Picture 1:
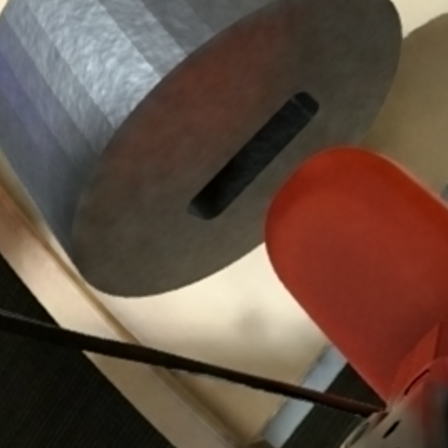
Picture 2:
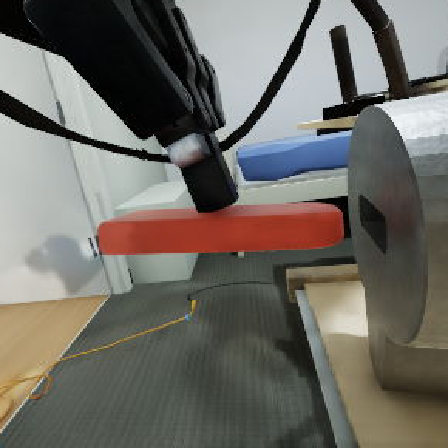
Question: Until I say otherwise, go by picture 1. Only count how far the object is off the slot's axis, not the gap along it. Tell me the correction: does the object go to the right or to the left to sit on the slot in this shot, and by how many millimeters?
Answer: To the left, 3.9 millimeters
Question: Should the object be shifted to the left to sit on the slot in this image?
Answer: Yes
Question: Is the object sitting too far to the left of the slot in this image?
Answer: No
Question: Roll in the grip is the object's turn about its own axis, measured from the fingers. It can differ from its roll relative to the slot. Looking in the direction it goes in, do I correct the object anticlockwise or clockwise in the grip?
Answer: clockwise
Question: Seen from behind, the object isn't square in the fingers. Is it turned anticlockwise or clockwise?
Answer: anticlockwise
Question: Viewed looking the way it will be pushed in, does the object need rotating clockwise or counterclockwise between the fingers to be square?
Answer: clockwise
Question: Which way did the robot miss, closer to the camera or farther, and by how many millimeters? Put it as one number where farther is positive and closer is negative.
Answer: -2.0 mm
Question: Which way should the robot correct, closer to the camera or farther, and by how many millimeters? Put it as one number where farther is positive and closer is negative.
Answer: +2.0 mm
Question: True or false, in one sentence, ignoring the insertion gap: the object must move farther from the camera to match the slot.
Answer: True, it must move farther from the camera.
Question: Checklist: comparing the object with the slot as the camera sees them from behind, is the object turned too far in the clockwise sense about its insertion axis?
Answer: No
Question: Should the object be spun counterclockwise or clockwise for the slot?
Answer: Clockwise
